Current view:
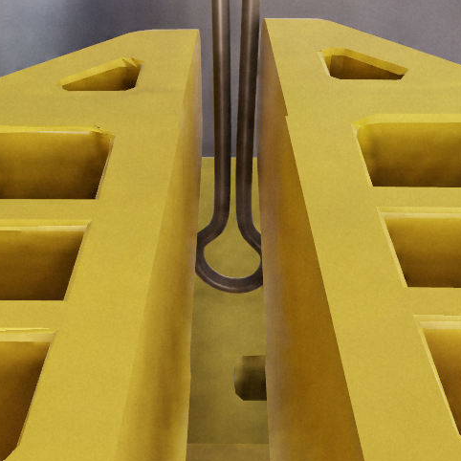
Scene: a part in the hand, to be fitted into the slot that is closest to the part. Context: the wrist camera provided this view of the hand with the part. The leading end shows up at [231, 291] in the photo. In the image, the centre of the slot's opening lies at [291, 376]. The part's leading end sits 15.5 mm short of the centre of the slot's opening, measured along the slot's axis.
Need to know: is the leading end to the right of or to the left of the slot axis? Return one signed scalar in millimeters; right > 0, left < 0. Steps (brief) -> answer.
Leading end at [231, 291], slot at [291, 376]
Gap along the axis ≈ 15.5 mm
Pushed straight in, it lands at [230, 369]
Its miss has a component of 61.1 px left
Scale that way ≈ 9.34 px/mm
Offset = 61.1 / 9.34 = 6.5 mm
So: -6.5
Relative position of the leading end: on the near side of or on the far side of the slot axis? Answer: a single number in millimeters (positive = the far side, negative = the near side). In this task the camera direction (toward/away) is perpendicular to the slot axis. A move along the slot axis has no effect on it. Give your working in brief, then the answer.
Leading end at [231, 291], slot at [291, 376]
Gap along the axis ≈ 15.5 mm
Pushed straight in, it lands at [230, 369]
Its miss has a component of 3.5 px to the far side
Scale that way ≈ 8.2 px/mm
Offset = 3.5 / 8.2 = 0.4 mm
So: 0.4
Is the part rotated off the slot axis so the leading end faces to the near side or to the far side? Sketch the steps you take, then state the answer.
If it were straight, the part would be seen about 33° from end-on
It's seen about 51° from end-on
Its tail end leans 51 - 33 = 18° to the far side, so its leading end points to the near side
So: Near side
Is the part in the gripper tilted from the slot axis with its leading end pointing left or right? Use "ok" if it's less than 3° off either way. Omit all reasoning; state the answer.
ok
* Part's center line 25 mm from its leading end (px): [234, 55]
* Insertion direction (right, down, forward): [0.02, 0.52, 0.85]
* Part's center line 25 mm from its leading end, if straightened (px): [233, 117]
